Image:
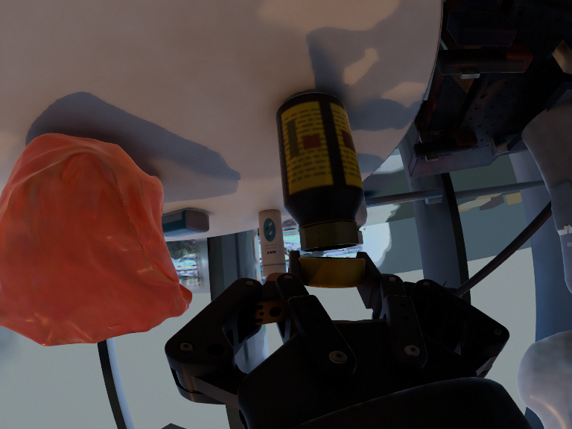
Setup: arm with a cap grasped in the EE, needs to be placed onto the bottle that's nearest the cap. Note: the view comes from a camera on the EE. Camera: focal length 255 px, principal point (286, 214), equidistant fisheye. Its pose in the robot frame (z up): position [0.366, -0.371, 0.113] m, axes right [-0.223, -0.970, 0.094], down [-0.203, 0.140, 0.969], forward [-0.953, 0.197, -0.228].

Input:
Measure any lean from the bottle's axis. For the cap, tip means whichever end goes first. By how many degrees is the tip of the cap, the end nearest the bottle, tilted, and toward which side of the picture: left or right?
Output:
8.9° to the right

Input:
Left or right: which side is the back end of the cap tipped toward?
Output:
Left

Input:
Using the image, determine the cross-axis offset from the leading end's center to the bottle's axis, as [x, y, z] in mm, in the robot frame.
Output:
[0.2, 0.0, 0.0]

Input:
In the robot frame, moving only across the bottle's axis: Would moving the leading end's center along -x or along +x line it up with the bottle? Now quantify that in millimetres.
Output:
Hard to tell from this view: somewhere between 4.0 mm -x and 24.0 mm +x. A closer look or another angle would help.

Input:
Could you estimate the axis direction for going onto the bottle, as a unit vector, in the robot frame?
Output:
[0.00, 0.00, -1.00]

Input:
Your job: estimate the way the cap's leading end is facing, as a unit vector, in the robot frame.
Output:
[0.06, -0.16, -0.99]

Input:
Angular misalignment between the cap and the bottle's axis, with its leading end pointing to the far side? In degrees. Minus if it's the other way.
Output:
-3.8

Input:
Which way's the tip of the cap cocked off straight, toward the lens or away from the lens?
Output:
Toward

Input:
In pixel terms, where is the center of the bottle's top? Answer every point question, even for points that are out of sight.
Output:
(330, 248)

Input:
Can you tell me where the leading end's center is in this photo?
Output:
(331, 257)

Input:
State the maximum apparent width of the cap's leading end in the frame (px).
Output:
68

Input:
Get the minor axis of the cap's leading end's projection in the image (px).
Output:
2

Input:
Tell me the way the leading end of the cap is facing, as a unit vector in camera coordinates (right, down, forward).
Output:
[0.05, -0.99, 0.14]

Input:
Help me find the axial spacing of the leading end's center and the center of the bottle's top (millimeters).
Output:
5.6

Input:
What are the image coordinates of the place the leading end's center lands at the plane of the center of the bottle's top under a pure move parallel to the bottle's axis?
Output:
(330, 248)
